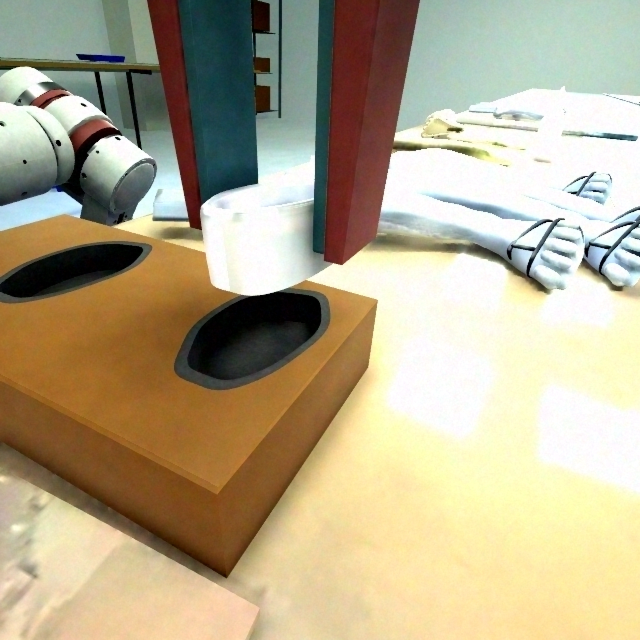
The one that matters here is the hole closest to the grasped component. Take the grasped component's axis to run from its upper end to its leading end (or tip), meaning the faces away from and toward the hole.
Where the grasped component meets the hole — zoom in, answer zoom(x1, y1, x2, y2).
zoom(80, 120, 390, 430)
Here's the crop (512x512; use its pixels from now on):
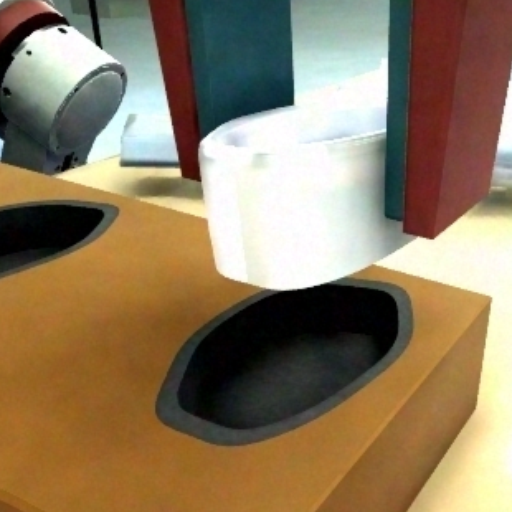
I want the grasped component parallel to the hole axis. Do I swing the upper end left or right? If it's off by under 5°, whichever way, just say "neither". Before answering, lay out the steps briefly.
Leading end at (336, 220)
10 mm back along its center line: (335, 157)
If it were straight, that would be at (337, 157)
The difference has a component of 1.8 px left
At about 6.78 px/mm, that's 1.8 / 6.78 = 0.3 mm
Its upper end leans asin(0.3 / 10) = 2° that way, so its leading end points right
=> neither
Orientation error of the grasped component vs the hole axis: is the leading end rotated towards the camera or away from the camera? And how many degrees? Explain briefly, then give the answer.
Leading end at (336, 220)
10 mm back along its center line: (335, 157)
If it were straight, that would be at (337, 157)
The difference has a component of 0.3 px towards the camera
At about 2.11 px/mm, that's 0.3 / 2.11 = 0.1 mm
Its upper end leans asin(0.1 / 10) = 1° that way, so its leading end points away from the camera
=> away, 1°
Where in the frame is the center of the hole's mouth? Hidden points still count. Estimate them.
(297, 341)
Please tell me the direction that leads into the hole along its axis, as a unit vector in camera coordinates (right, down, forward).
[-0.06, 0.85, 0.52]
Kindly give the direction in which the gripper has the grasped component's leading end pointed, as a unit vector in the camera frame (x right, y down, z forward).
[-0.03, 0.84, 0.53]
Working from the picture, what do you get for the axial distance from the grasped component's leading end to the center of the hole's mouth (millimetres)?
22.7 mm
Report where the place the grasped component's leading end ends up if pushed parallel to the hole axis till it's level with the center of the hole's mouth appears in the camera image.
(335, 342)
